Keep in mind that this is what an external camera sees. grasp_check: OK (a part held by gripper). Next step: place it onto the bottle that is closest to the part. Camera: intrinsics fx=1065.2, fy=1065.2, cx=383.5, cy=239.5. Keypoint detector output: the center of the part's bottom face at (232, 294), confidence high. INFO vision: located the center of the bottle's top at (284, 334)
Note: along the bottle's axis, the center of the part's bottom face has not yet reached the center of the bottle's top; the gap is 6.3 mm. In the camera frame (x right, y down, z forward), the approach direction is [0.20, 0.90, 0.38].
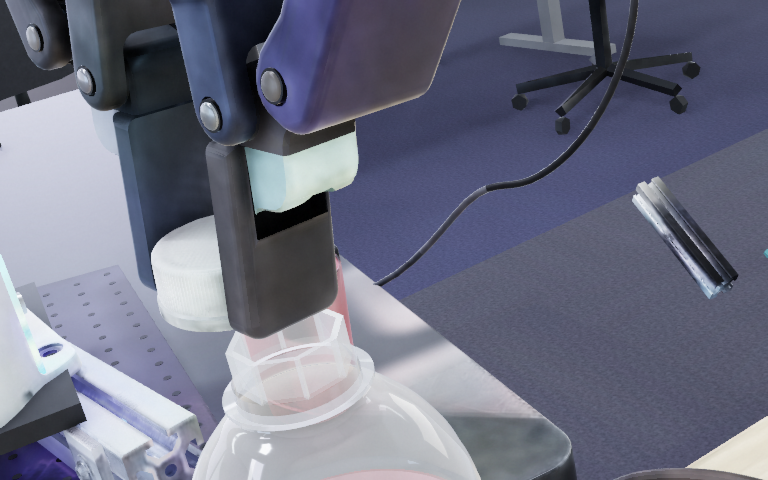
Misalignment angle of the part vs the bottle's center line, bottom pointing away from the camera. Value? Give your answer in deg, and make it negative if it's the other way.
4

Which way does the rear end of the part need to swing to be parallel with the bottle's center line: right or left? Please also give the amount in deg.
left, 4°

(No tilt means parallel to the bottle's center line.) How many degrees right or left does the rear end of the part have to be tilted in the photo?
4° left.

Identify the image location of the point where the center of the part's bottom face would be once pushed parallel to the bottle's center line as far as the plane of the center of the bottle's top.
(240, 322)

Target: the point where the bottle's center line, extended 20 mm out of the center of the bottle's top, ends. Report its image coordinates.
(259, 240)

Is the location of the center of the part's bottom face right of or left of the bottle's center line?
left

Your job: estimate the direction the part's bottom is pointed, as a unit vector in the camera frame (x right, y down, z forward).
[0.13, 0.89, 0.43]

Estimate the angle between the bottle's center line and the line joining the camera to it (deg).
64°

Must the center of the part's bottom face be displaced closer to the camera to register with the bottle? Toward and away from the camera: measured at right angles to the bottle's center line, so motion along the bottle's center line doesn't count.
yes

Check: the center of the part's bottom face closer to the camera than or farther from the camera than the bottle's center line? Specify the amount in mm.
farther, 11 mm
